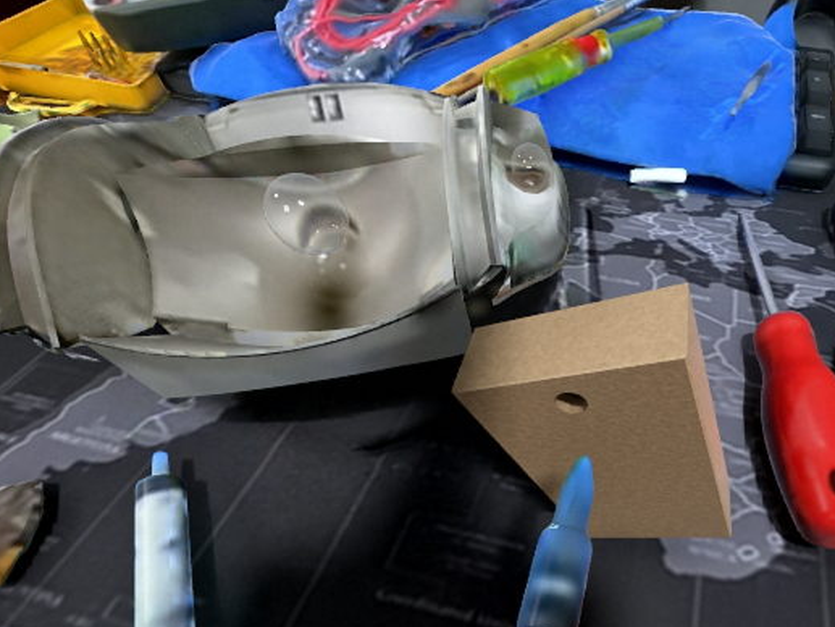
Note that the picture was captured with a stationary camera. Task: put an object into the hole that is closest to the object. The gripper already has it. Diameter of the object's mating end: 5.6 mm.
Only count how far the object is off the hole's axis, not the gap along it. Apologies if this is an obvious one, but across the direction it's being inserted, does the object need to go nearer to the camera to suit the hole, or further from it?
further

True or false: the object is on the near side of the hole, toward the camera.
True

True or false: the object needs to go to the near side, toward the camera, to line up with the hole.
False

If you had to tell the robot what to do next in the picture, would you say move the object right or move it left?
I'd say move it left.
